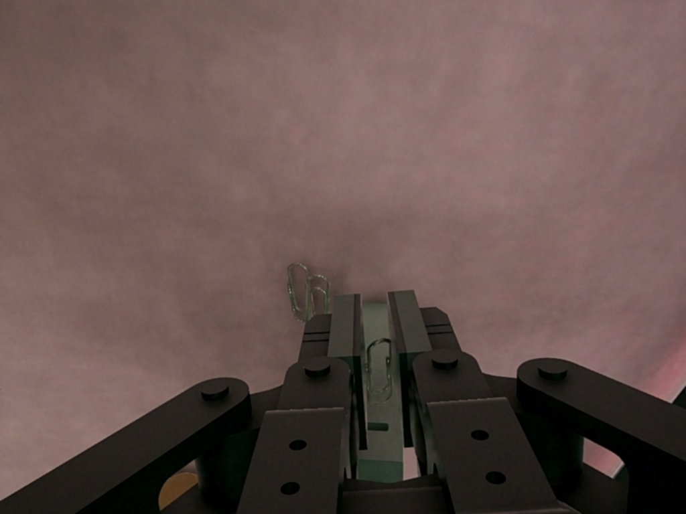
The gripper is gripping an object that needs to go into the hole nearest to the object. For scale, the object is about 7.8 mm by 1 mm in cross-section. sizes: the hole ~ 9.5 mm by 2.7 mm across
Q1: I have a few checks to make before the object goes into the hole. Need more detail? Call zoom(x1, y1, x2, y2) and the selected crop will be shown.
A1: zoom(320, 340, 450, 470)
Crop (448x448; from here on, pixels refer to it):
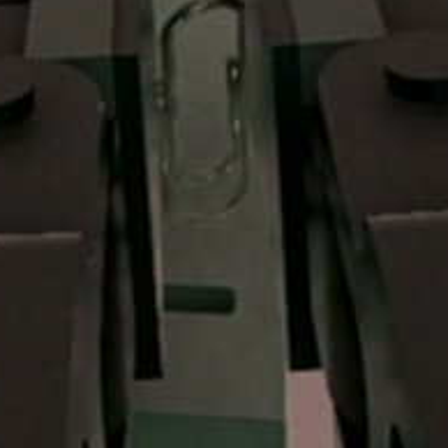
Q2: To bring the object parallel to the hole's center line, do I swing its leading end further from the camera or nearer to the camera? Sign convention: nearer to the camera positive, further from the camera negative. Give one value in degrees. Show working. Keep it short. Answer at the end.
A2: If it were straight, the object would be seen about 35° from end-on
It's seen about 32° from end-on
Its tail end leans 35 - 32 = 3° nearer to the camera, so its leading end points further from the camera
So: 3
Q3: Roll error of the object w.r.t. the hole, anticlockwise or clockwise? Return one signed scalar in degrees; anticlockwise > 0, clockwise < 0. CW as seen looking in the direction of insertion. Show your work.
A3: Across its leading end, its midline runs from (174, 233) to (244, 208)
Matched to the hole, that would run from (171, 219) to (247, 222)
So it's rolled about 25° anticlockwise
So: 25
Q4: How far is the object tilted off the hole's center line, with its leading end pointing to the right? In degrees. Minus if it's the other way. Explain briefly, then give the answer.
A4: Leading end at (209, 220)
20 mm back along its center line: (201, 71)
If it were straight, that would be at (205, 59)
The difference has a component of 4.6 px to the left
At about 13.62 px/mm, that's 4.6 / 13.62 = 0.3 mm
Its tail end leans asin(0.3 / 20) = 1° that way, so its leading end points to the right
So: 1
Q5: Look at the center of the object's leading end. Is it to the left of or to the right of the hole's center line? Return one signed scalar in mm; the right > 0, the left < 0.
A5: 2.6
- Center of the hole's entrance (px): (179, 298)
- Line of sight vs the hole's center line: 33°
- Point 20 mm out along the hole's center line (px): (173, 150)
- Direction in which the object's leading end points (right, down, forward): [0.07, 0.71, 0.70]
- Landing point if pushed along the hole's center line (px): (211, 294)
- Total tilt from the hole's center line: 3°
